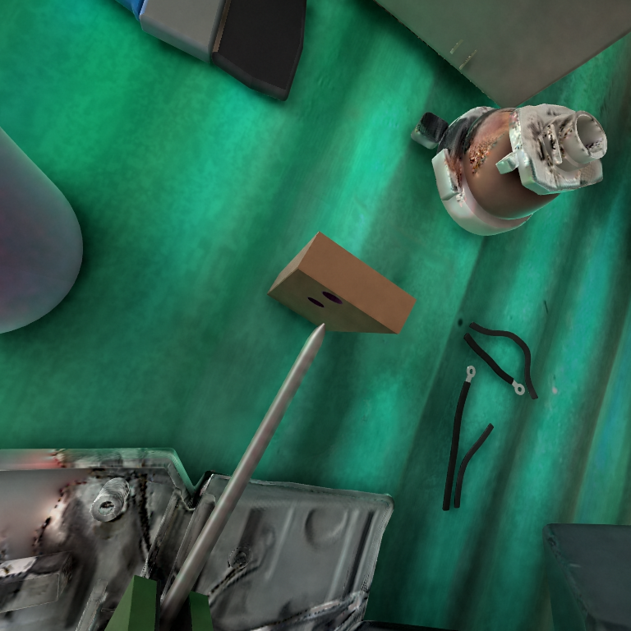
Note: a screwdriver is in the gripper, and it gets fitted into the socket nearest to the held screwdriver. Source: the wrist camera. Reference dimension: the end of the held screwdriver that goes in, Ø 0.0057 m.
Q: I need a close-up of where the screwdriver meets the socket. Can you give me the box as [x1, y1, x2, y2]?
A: [260, 270, 390, 400]
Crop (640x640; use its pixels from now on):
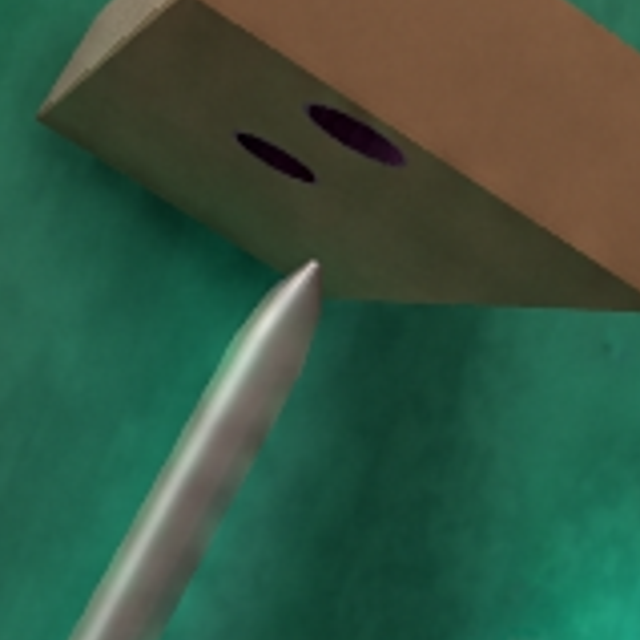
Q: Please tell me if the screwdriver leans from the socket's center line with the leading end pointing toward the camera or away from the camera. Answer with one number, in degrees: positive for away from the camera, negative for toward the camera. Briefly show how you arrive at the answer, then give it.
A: If it were straight, the screwdriver would be seen about 81° from end-on
It's seen about 75° from end-on
Its tail end leans 81 - 75 = 6° toward the camera, so its leading end points away from the camera
So: 6
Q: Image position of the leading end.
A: x=316, y=264
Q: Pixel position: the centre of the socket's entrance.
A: x=355, y=135
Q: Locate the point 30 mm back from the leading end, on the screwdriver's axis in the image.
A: x=125, y=617
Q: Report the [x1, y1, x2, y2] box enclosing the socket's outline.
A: [307, 105, 402, 164]
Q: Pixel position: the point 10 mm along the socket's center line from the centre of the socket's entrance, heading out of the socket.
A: x=293, y=244
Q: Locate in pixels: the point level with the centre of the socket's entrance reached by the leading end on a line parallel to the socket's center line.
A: x=379, y=151
